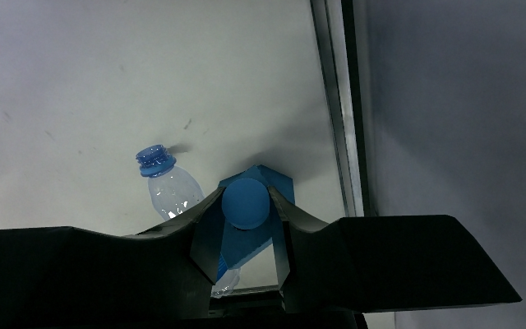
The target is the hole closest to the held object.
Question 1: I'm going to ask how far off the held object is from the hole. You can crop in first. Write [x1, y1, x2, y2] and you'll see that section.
[190, 160, 310, 280]
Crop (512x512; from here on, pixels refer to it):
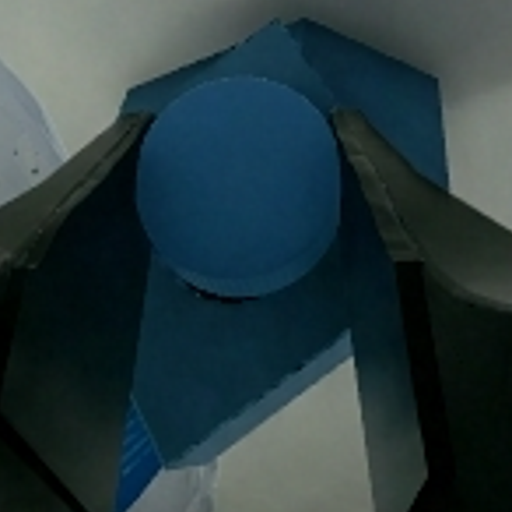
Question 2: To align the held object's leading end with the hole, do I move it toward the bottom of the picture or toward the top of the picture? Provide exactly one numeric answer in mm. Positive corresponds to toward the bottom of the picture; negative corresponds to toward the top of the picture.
-4
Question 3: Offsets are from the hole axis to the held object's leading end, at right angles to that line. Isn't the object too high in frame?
No
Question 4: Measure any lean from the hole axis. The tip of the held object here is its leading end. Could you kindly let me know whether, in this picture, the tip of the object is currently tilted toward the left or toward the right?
The tip is tilted toward the left.
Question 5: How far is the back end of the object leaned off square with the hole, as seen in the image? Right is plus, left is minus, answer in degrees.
11°
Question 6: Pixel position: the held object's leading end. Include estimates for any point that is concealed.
(244, 194)
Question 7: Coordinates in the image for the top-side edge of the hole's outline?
(240, 111)
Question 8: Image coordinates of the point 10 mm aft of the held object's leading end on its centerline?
(238, 174)
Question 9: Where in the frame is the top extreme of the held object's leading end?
(248, 102)
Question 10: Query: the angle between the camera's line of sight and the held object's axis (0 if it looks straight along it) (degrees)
18 deg
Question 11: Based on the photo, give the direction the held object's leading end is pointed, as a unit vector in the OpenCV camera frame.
[0.03, 0.49, 0.87]
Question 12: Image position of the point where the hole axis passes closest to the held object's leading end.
(198, 172)
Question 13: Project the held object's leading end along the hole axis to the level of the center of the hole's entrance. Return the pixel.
(278, 222)
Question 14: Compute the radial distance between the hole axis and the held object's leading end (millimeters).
9 mm
